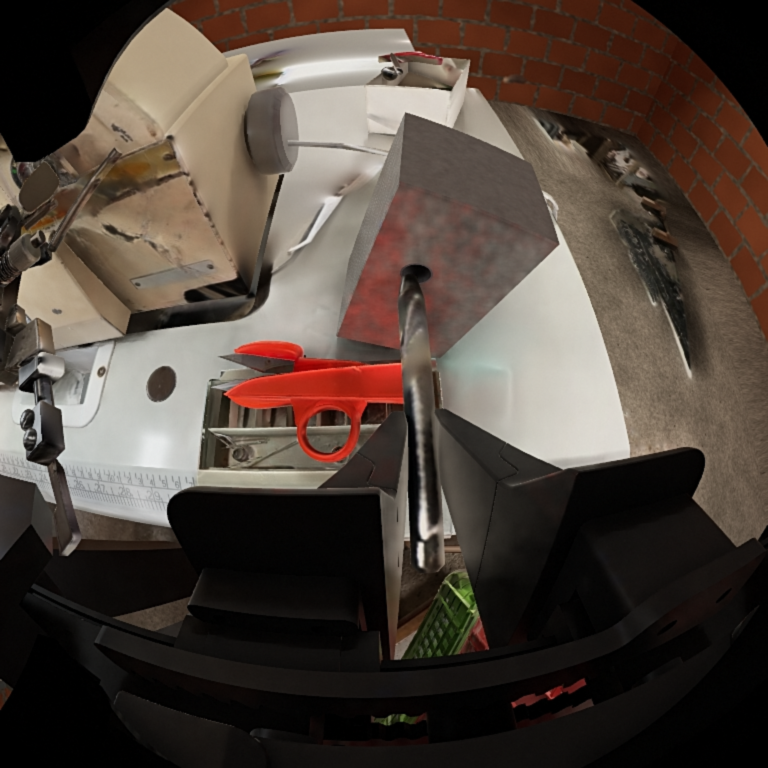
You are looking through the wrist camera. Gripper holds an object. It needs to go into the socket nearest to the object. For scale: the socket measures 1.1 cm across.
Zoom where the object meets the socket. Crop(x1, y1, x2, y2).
crop(340, 240, 460, 360)
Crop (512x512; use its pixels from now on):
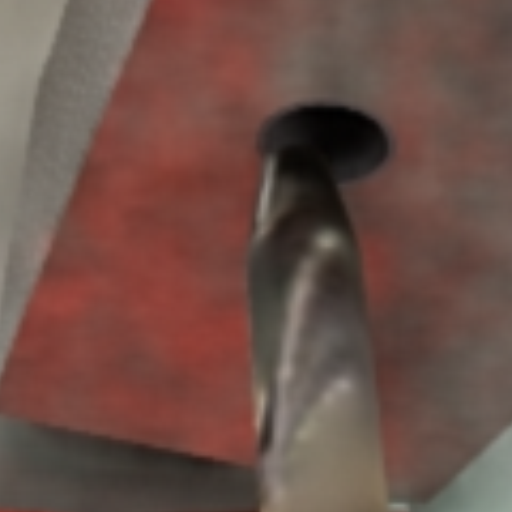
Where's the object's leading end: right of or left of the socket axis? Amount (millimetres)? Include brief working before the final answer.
Leading end at (295, 166), socket at (326, 145)
Gap along the axis ≈ 2.3 mm
Pushed straight in, it lands at (296, 146)
Its miss has a component of 30.6 px left
Scale that way ≈ 11.24 px/mm
Offset = 30.6 / 11.24 = 2.7 mm
Answer: Left, 2.7 mm
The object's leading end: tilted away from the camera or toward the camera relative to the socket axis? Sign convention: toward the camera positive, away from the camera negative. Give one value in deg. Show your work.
If it were straight, the object would be seen about 51° from end-on
It's seen about 52° from end-on
Its tail end leans 52 - 51 = 1° away from the camera, so its leading end points toward the camera
Answer: 1
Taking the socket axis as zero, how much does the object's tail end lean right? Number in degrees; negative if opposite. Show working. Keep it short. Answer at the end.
Leading end at (295, 166)
30 mm back along its center line: (320, 467)
If it were straight, that would be at (279, 464)
The difference has a component of 41.3 px right
At about 12.73 px/mm, that's 41.3 / 12.73 = 3.2 mm
Its tail end leans asin(3.2 / 30) = 6° that way, so its leading end points left
Answer: 6
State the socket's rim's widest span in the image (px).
124 px
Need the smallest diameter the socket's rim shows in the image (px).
78 px
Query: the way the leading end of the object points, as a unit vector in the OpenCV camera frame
[-0.03, -0.93, 0.36]
